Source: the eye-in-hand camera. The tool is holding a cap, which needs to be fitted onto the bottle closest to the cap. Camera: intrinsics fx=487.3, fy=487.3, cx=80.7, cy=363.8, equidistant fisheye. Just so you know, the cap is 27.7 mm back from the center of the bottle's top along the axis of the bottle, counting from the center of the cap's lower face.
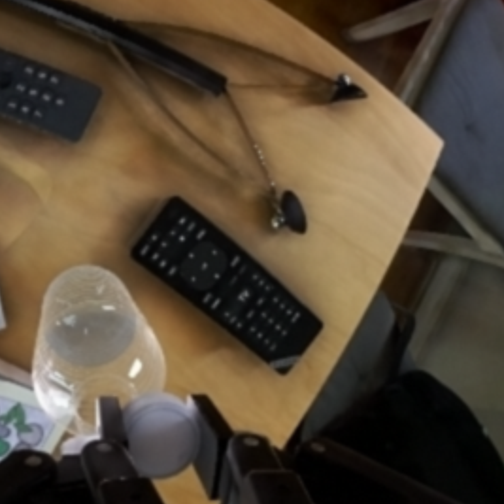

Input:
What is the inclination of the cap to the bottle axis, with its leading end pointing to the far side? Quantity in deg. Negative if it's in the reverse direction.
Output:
+8
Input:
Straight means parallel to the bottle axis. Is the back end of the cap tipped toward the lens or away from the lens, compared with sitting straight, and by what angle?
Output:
Toward the lens, 8°
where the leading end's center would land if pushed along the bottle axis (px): [142, 399]
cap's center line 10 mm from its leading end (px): [159, 441]
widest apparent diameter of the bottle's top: 70 px
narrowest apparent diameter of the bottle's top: 63 px
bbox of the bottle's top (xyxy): [69, 374, 139, 437]
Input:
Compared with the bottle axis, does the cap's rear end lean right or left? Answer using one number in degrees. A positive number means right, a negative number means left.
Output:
+2
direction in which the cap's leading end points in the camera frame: [-0.03, -0.20, 0.98]
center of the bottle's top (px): [104, 407]
